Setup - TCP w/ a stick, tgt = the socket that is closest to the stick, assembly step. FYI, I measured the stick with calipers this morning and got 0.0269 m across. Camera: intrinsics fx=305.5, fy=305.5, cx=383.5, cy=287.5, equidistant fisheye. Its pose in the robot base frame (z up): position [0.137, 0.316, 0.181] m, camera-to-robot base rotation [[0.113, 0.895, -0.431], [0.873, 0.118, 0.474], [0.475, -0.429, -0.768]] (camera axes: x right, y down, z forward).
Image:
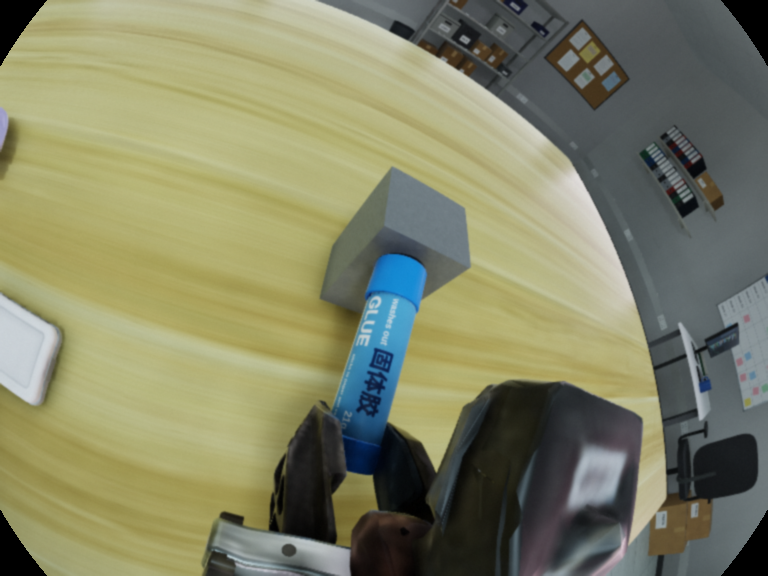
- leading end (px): (401, 269)
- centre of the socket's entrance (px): (398, 269)
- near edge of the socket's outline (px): (400, 252)
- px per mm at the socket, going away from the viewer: 1.1
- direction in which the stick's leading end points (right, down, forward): [0.27, -0.85, 0.45]
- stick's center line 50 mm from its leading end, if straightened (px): (393, 363)
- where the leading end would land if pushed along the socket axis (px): (402, 260)

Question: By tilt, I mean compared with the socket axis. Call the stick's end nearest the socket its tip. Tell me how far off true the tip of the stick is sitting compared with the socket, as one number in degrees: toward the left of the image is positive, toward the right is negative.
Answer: -10°

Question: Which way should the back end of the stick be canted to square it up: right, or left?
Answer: It should be canted right.

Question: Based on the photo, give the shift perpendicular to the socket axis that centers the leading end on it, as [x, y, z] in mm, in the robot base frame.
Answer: [0.7, 2.7, -8.1]

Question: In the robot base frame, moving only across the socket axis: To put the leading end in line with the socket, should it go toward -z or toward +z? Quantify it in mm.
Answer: -z, 8.1 mm

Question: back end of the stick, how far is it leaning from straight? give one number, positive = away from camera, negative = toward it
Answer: +4°

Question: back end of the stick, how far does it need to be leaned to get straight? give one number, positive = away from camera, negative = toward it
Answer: -4°

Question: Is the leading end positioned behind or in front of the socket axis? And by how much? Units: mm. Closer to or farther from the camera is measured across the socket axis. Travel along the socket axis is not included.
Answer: in front, 8.4 mm

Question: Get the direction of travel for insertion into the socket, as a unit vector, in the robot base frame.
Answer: [-0.97, 0.24, 0.00]

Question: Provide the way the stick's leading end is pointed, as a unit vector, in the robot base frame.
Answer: [-0.93, 0.35, 0.14]
